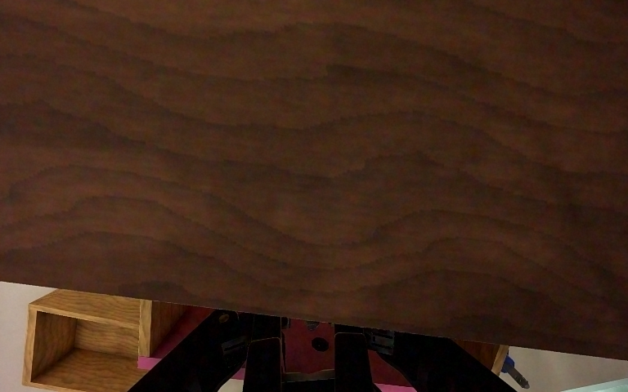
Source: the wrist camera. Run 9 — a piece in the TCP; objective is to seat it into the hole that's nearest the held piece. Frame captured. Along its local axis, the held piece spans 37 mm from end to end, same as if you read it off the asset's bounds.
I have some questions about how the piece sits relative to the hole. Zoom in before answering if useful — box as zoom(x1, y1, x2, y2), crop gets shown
zoom(270, 292, 370, 392)
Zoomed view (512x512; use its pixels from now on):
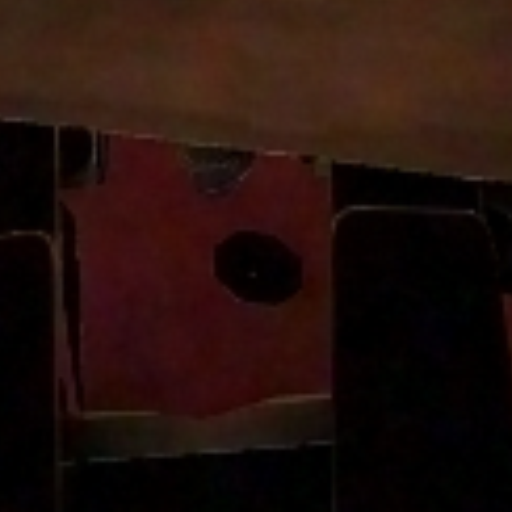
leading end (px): [218, 184]
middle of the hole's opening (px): [259, 261]
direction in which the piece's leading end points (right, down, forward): [0.06, 0.98, 0.18]
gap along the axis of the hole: 9.1 mm
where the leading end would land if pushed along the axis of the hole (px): [206, 245]
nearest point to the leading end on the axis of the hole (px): [271, 200]

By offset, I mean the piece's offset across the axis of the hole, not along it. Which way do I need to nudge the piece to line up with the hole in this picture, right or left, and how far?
Right, 7.0 mm

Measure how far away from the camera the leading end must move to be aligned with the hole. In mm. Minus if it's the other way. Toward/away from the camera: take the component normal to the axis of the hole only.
-0.3

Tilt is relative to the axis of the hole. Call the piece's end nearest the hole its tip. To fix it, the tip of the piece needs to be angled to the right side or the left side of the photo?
It needs to be angled to the left side.

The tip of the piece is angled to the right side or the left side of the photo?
It is angled to the right side.

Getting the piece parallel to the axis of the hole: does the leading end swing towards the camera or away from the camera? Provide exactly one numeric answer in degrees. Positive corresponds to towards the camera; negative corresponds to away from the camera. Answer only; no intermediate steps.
3
